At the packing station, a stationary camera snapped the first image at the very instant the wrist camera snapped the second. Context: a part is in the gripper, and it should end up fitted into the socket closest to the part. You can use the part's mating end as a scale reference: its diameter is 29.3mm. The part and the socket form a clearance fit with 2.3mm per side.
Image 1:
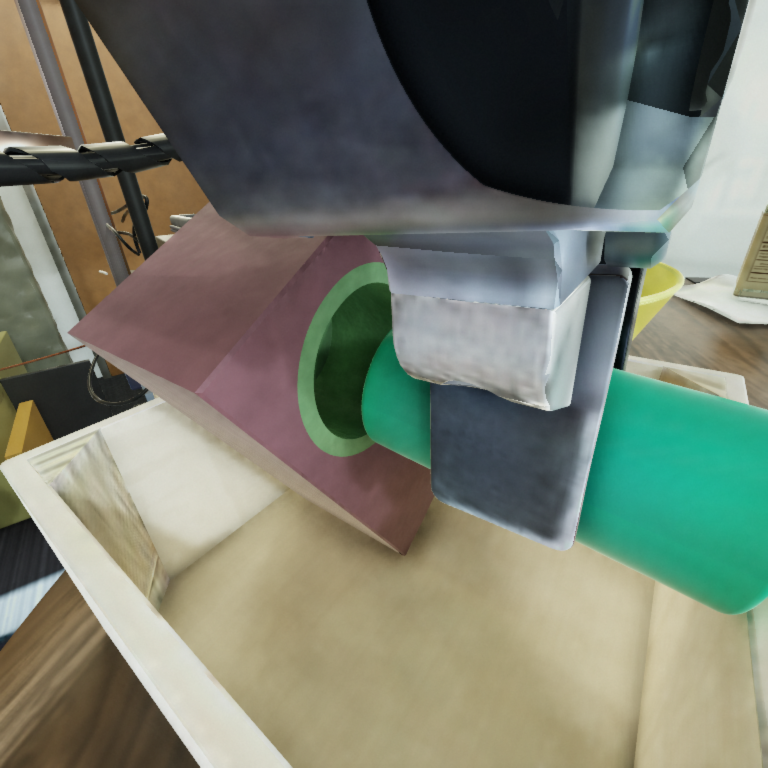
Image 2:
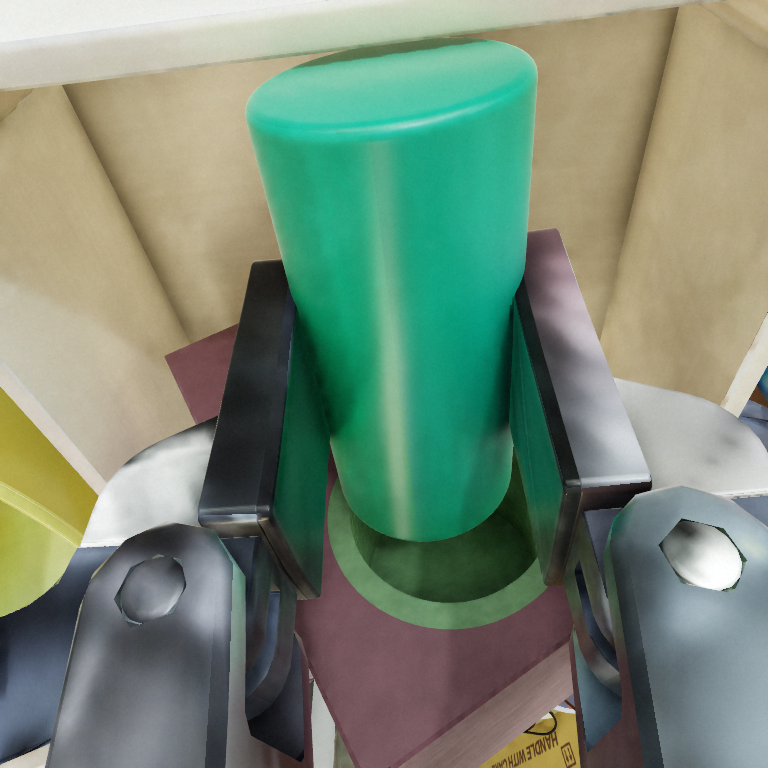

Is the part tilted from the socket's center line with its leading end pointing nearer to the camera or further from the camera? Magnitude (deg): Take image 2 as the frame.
Nearer, 4 degrees
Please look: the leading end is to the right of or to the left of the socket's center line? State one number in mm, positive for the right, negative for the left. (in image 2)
-3.4
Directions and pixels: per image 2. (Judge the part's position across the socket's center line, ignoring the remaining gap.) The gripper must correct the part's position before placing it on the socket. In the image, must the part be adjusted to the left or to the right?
To the right
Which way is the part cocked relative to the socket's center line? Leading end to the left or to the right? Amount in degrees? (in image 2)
Right, 1 degree
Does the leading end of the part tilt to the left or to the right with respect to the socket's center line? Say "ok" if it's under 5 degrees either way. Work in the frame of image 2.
ok
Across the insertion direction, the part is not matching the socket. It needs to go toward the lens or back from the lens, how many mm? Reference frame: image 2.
Toward the lens, 4.0 mm.
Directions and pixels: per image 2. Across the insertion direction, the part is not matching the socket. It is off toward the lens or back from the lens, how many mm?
Back from the lens, 4.0 mm.
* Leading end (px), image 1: (399, 379)
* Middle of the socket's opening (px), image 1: (370, 363)
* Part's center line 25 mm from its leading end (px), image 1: (511, 419)
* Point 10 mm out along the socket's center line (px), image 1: (410, 374)
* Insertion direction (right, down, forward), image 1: [-0.81, -0.24, 0.54]
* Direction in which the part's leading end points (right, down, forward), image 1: [-0.82, -0.30, 0.49]
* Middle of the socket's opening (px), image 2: (447, 504)
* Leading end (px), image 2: (424, 469)
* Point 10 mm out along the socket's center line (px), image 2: (445, 471)
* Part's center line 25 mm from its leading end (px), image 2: (410, 357)
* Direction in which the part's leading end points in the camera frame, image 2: [0.13, 0.73, 0.67]
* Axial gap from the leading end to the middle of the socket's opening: 5.0 mm
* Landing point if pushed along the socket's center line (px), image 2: (426, 485)
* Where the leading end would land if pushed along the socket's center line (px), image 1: (380, 374)
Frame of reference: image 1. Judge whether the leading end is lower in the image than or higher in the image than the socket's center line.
Lower
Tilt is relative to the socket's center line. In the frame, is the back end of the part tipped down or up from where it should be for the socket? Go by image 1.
down
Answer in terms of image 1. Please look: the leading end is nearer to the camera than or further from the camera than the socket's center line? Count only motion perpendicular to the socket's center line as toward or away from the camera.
Further
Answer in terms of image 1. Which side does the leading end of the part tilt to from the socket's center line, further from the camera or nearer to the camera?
Nearer
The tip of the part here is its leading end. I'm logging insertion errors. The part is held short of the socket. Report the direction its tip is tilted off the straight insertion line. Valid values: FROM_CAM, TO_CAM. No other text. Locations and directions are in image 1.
TO_CAM
